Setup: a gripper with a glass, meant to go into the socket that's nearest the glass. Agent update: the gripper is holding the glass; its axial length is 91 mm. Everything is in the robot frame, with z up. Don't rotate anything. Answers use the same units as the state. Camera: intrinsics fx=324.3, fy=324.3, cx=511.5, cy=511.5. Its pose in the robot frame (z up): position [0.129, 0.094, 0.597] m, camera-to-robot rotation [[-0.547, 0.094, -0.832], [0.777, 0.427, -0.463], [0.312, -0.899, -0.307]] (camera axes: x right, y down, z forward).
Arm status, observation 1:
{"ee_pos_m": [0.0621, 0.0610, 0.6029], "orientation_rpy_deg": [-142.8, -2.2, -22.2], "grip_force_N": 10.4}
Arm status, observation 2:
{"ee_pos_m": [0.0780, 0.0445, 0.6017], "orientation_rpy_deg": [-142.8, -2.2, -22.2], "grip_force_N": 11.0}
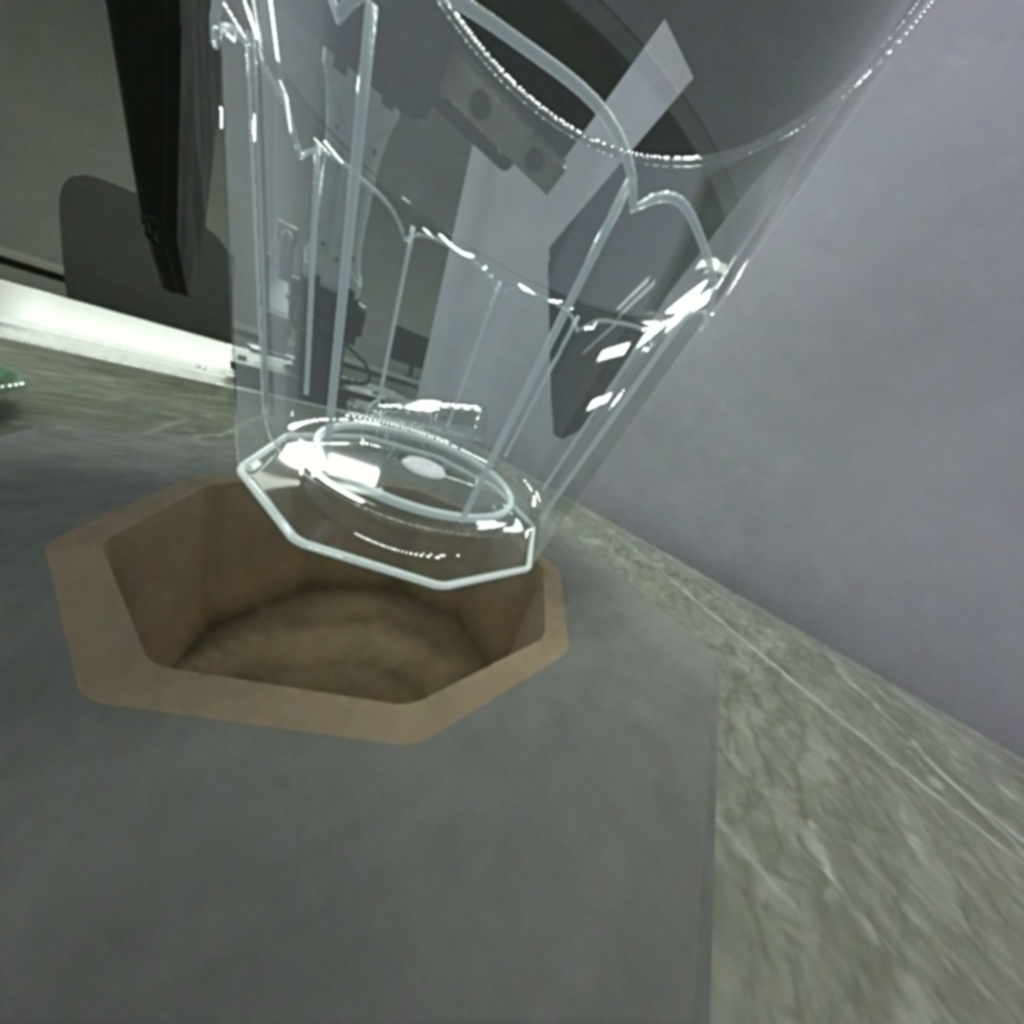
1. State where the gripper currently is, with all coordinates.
[0.0780, 0.0445, 0.6017]

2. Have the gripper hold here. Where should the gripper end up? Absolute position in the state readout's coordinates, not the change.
[0.0780, 0.0445, 0.6017]

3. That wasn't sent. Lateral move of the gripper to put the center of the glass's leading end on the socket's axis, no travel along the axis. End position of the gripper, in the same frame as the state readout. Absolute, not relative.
[0.0892, 0.0511, 0.6017]

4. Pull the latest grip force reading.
11.0 N
